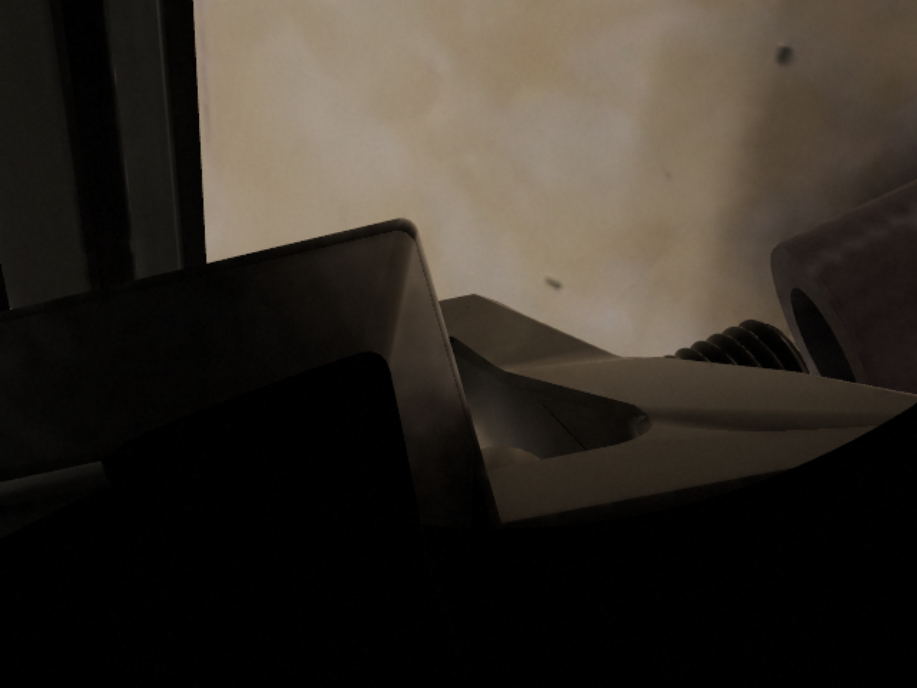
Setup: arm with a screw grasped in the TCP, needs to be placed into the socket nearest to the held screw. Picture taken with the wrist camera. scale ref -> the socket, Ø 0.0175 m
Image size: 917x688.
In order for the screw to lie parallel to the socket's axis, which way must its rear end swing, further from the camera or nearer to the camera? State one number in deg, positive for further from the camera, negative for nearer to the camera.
+15
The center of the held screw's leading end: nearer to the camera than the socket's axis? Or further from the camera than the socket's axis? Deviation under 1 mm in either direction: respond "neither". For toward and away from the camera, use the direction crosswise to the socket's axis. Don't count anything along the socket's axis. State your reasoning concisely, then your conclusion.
Leading end at (785, 370), socket at (826, 354)
Gap along the axis ≈ 6.9 mm
Pushed straight in, it lands at (844, 344)
Its miss has a component of 21.0 px nearer to the camera
Scale that way ≈ 1.95 px/mm
Offset = 21.0 / 1.95 = 10.8 mm
So: Nearer
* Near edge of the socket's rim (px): (841, 347)
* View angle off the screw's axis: 66°
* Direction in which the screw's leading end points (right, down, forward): [0.91, -0.38, 0.15]
